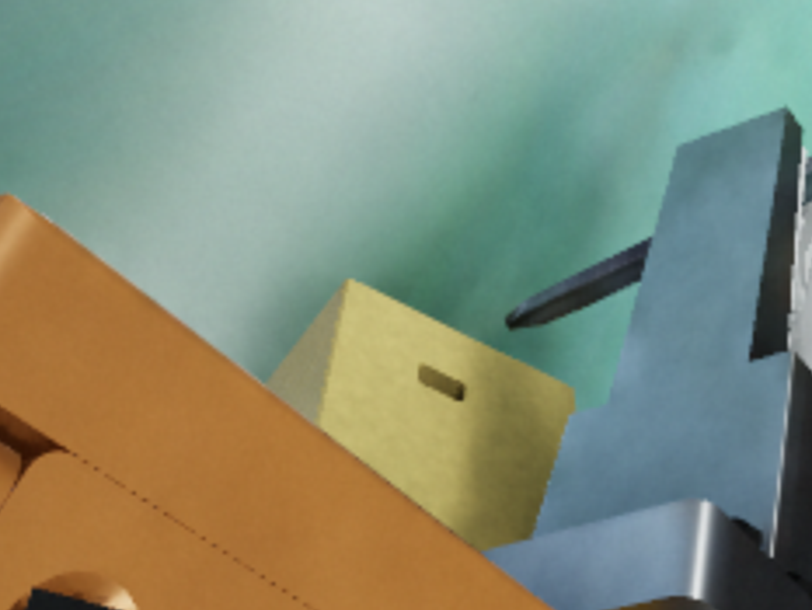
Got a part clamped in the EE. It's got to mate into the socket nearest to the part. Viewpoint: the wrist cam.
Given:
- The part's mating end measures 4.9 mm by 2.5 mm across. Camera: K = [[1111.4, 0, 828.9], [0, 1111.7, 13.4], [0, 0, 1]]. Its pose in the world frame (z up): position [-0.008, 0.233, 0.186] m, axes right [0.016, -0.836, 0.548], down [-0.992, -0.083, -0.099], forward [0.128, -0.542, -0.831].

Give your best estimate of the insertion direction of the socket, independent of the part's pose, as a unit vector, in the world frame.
[-0.78, 0.41, -0.47]
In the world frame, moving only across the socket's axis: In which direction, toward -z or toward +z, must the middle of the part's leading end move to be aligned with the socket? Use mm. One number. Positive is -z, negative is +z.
-4.9
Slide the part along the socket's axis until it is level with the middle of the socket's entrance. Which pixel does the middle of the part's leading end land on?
[472, 370]
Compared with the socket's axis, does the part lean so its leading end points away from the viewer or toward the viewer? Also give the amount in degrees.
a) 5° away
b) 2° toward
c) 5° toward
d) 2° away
a
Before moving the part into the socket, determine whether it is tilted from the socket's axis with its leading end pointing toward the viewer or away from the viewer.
away
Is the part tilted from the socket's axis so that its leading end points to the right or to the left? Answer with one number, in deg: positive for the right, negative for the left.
-25
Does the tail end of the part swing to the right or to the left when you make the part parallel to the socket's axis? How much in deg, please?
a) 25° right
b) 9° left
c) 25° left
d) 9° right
c
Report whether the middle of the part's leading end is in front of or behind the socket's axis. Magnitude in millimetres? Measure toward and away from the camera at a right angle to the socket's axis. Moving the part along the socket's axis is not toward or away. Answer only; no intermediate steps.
behind, 6.8 mm
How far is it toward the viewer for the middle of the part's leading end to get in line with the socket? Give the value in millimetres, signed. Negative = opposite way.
6.8
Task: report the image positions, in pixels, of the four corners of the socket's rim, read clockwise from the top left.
[419, 361], [465, 383], [464, 404], [417, 382]
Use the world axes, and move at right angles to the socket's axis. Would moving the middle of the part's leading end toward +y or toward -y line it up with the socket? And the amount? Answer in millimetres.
+y, 5.1 mm
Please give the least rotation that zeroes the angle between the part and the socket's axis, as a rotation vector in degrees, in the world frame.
[-3, 17, 19]
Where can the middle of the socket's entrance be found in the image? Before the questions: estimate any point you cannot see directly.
[442, 382]
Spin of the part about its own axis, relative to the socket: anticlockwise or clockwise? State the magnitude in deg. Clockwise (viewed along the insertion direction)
Can't tell exactly from this view: somewhere between 2° clockwise and 37° anticlockwise. I'd look again from closer, or from another side.
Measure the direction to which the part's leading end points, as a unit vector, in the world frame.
[-0.44, 0.64, -0.63]
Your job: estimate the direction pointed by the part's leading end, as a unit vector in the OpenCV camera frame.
[-0.89, 0.44, 0.12]
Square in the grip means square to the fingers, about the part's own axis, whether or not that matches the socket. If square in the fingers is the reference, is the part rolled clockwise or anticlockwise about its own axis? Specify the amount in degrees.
Hard to tell from this view: somewhere between 23° clockwise and 15° anticlockwise. A closer look or another angle would help.
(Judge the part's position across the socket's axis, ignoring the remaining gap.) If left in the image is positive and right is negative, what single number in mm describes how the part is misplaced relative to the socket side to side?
-2.0 mm
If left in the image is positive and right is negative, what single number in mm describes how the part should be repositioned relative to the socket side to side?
+2.0 mm
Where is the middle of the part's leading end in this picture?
[508, 323]
